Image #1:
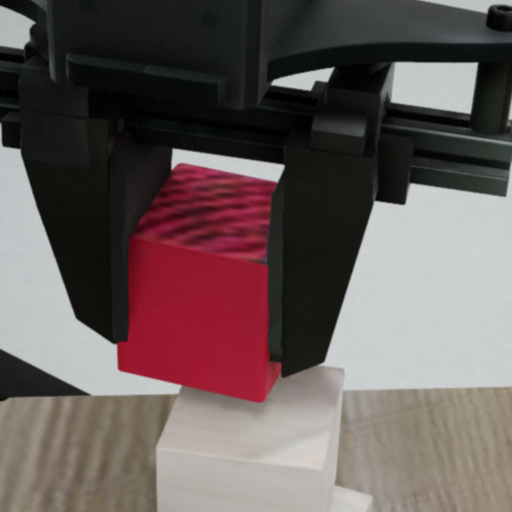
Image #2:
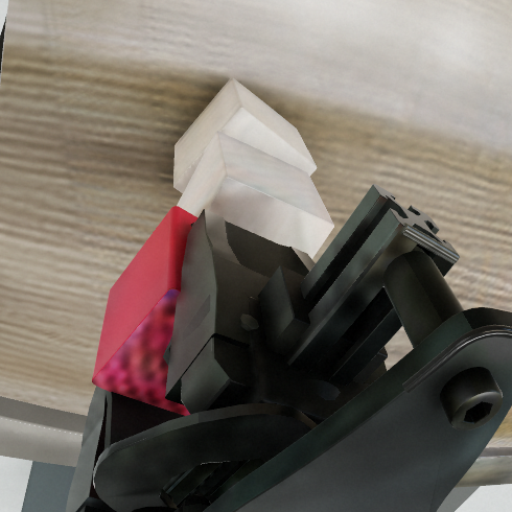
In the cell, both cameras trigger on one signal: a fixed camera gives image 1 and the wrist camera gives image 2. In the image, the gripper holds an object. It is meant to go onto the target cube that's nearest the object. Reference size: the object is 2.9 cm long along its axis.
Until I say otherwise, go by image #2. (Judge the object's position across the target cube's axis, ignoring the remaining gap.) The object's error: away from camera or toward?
Away from the camera.
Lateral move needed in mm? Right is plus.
14.4 mm
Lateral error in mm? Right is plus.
-14.4 mm
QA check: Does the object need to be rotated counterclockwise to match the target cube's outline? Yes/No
Yes
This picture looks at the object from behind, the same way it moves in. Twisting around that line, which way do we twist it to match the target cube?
Counterclockwise.
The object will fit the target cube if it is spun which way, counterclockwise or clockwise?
counterclockwise
